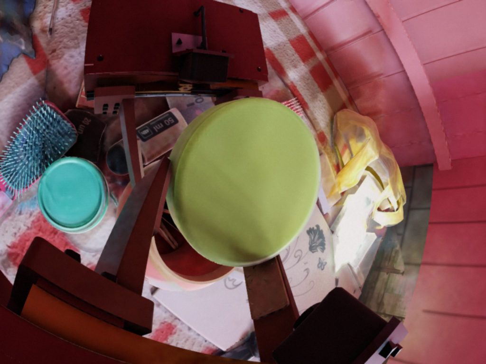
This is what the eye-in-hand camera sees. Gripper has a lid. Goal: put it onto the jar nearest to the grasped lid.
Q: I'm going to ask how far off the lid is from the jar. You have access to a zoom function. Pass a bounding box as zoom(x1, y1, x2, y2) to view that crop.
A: zoom(90, 30, 380, 320)
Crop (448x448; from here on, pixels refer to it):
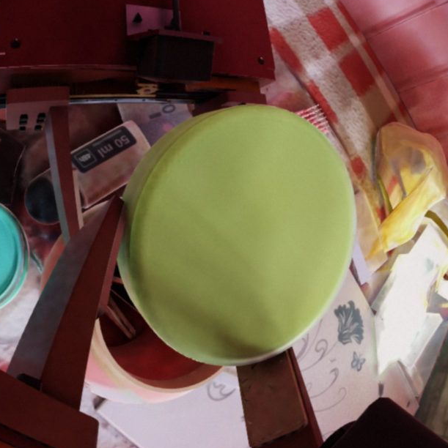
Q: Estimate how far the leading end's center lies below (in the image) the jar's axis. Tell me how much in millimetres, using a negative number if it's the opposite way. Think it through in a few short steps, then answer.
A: Leading end at (239, 234), jar at (179, 309)
Gap along the axis ≈ 46.5 mm
Pushed straight on, it lands at (179, 243)
Its miss has a component of 66.5 px up in the image
Scale that way ≈ 2.23 px/mm
Offset = 66.5 / 2.23 = 29.8 mm
Answer: -29.8
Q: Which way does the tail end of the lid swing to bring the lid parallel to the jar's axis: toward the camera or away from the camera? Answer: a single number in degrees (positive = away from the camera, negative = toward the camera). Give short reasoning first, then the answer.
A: Leading end at (239, 234)
10 mm back along its center line: (255, 240)
If it were straight, that would be at (257, 231)
The difference has a component of 1.2 px toward the camera
At about 2.52 px/mm, that's 1.2 / 2.52 = 0.5 mm
Its tail end leans asin(0.5 / 10) = 3° that way, so its leading end points away from the camera
Answer: +3
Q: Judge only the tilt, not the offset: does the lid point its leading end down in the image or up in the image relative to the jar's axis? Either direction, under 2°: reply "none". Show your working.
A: Leading end at (239, 234)
10 mm back along its center line: (255, 240)
If it were straight, that would be at (257, 231)
The difference has a component of 8.5 px down in the image
At about 3.13 px/mm, that's 8.5 / 3.13 = 2.7 mm
Its tail end leans asin(2.7 / 10) = 16° that way, so its leading end points up in the image
Answer: up
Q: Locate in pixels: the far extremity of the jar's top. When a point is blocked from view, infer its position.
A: (250, 308)
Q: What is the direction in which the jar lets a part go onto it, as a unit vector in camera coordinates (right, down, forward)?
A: [-0.56, 0.08, 0.82]
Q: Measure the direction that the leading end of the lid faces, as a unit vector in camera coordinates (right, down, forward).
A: [-0.50, -0.19, 0.85]
